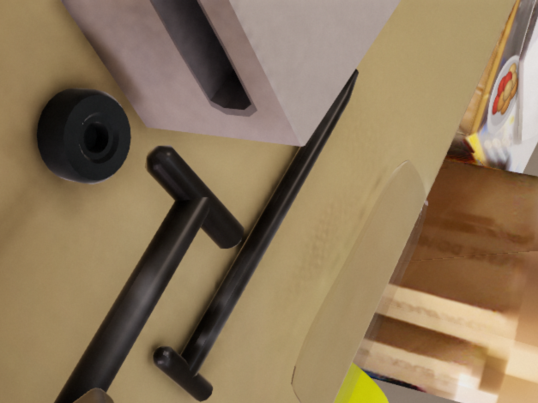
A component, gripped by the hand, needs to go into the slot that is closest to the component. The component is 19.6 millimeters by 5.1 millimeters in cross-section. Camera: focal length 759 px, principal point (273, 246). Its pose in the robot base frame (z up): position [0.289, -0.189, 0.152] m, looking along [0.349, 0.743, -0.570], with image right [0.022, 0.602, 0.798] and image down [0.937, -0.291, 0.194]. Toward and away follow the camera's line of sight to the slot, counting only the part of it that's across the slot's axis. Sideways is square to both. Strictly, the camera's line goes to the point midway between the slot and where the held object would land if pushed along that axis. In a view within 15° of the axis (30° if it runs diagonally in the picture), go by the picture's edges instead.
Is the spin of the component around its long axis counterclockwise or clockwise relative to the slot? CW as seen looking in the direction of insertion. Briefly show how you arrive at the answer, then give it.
Across its leading end, its midline runs from (161, 139) to (241, 228)
Matched to the slot, that would run from (170, 139) to (232, 228)
So it's rolled about 10° counterclockwise
Answer: Counterclockwise

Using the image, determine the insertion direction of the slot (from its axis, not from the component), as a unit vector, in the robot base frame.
[-0.56, 0.83, 0.00]

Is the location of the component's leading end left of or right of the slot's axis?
Right

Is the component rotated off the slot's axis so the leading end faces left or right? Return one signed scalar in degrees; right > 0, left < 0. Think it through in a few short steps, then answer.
Leading end at (203, 186)
30 mm back along its center line: (97, 367)
If it were straight, that would be at (79, 359)
The difference has a component of 18.6 px right
At about 7.95 px/mm, that's 18.6 / 7.95 = 2.3 mm
Its rear end leans asin(2.3 / 30) = 4° that way, so its leading end points left
Answer: -4

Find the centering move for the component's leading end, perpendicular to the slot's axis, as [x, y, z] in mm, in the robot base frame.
[-8.1, -5.5, -7.2]

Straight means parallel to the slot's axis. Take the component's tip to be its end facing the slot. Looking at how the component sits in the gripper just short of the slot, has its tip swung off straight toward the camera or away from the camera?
Its tip has swung 3° away from the camera.

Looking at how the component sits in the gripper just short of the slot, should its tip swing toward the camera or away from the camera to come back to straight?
Its tip should swing 3° toward the camera.

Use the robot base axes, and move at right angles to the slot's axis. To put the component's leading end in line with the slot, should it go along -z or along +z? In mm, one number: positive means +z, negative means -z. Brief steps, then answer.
Move right ≈ -12.1 mm, along [0.64, 0.43, 0.64]
Move farther from the camera ≈ -0.8 mm, along [0.53, 0.36, -0.77]
z: -12.1 × 0.64 + -0.8 × -0.77 = -7.1 mm
Answer: -7.1

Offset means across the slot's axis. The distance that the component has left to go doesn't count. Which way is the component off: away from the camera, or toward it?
away

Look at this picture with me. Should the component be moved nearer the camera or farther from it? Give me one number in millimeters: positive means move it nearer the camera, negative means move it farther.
+0.8 mm

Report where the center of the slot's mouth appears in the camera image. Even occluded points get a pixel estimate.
(201, 50)

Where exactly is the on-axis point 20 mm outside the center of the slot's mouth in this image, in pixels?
(125, 145)

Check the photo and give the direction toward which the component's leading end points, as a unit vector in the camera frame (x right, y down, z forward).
[0.40, -0.80, 0.45]

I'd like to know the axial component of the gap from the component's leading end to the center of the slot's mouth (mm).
17.4 mm

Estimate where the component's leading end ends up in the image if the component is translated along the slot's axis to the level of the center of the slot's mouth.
(263, 103)
